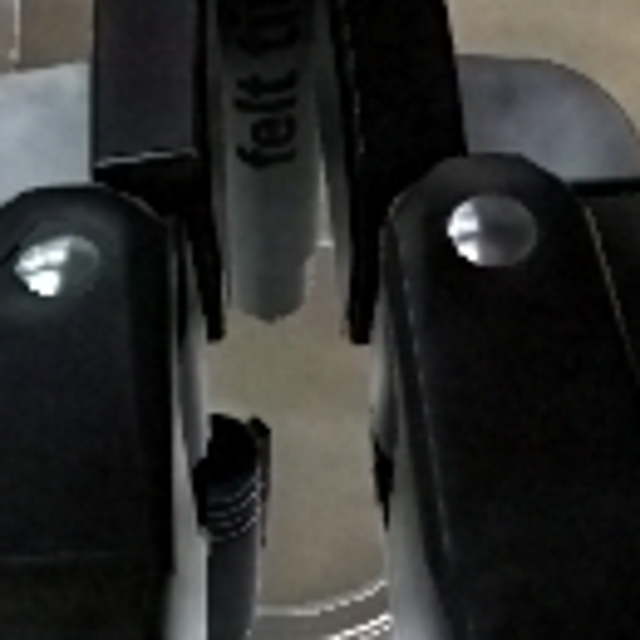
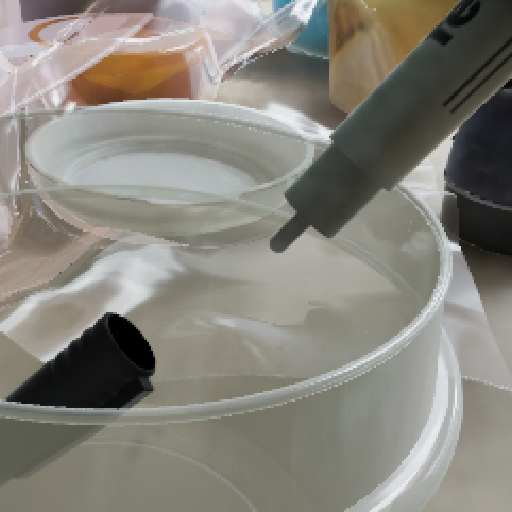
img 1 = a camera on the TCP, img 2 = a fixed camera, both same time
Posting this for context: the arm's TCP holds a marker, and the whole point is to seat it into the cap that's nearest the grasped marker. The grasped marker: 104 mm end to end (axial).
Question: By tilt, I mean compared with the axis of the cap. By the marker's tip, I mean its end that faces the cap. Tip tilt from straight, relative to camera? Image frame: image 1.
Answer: 7° away from the camera.
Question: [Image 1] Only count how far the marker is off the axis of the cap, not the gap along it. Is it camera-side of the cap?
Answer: Yes.
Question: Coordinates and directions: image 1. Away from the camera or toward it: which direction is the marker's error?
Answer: Toward the camera.
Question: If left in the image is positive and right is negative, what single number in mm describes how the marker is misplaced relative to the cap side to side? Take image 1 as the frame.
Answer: -7.6 mm
